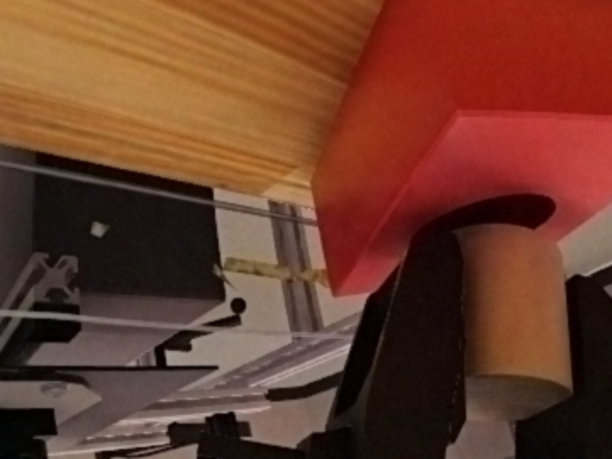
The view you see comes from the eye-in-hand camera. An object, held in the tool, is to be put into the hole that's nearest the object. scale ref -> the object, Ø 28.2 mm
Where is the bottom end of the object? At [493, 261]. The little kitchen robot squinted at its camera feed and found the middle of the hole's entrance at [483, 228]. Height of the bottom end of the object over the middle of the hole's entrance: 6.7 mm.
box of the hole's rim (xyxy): [409, 193, 556, 257]
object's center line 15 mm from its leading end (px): [493, 329]
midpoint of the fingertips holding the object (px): [496, 282]
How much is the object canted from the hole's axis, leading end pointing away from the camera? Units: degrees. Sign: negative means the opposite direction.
17
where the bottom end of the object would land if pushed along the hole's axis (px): [484, 231]
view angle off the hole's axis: 72°
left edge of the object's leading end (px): [425, 267]
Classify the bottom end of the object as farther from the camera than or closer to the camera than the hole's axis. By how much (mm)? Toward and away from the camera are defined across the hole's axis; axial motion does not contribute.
2 mm farther
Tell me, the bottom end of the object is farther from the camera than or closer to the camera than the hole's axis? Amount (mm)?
2 mm farther
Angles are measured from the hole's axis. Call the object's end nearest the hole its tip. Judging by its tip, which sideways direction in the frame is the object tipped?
Right
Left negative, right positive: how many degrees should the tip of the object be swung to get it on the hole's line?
-14°
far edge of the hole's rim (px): [489, 248]
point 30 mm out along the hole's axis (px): [526, 371]
